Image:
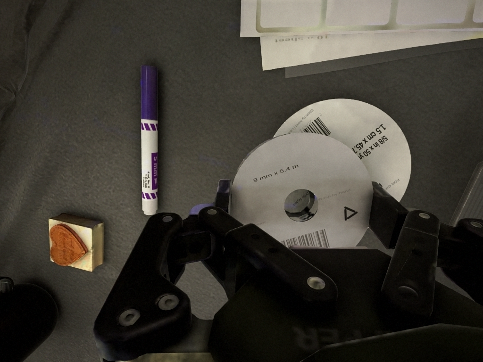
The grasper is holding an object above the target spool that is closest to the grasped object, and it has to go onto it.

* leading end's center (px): (294, 197)
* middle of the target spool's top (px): (334, 171)
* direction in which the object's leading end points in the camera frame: [0.00, -0.19, 0.98]

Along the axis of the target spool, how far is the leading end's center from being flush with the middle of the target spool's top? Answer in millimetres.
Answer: Can't tell exactly when looking along the axis: roughly 19 to 40 mm. A look from the side would settle it.
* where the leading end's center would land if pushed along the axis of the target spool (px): (293, 187)

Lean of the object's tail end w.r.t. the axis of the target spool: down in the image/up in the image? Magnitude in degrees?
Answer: up, 3°

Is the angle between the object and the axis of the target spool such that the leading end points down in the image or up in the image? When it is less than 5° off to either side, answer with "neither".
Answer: neither

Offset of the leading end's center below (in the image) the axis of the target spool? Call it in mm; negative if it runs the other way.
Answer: 12.9

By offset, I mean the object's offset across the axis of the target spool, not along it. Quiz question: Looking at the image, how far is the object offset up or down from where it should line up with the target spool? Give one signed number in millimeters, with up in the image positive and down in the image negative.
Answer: -12.9 mm

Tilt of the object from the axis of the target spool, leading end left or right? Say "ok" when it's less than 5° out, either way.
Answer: left

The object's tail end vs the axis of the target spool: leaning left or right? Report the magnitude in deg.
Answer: right, 10°

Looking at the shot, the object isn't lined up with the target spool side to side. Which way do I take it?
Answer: Right

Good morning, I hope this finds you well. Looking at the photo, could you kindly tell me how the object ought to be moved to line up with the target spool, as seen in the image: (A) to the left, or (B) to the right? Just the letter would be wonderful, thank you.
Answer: B
